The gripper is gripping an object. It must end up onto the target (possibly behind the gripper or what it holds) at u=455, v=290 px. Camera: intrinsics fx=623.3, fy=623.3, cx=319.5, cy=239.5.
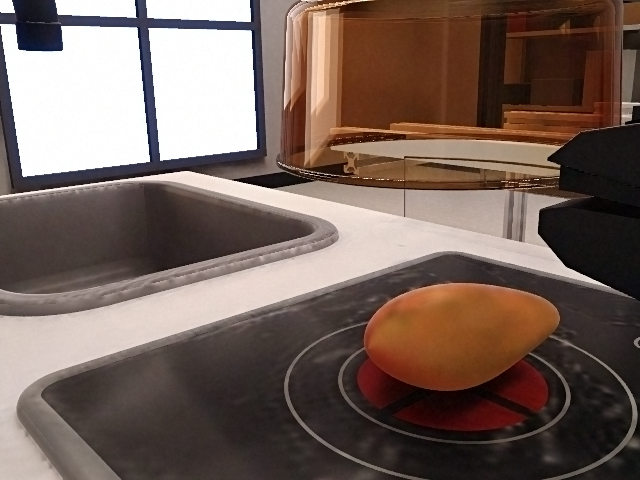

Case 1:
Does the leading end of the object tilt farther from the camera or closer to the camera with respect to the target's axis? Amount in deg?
1° farther
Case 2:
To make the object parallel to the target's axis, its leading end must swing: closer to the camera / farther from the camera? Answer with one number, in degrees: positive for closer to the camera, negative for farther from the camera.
1
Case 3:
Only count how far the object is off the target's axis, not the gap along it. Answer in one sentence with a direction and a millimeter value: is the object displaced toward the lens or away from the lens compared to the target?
It is displaced 6 mm away from the lens.
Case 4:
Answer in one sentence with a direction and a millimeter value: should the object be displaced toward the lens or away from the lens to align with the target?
It should be displaced 6 mm toward the lens.
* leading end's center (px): (441, 158)
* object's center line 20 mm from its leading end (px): (443, 77)
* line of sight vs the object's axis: 82°
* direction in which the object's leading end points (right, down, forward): [0.03, 0.96, 0.27]
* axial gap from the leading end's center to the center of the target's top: 0.034 m
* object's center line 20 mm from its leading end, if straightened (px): (444, 77)
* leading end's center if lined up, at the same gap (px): (460, 161)
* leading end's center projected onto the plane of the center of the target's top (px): (438, 282)
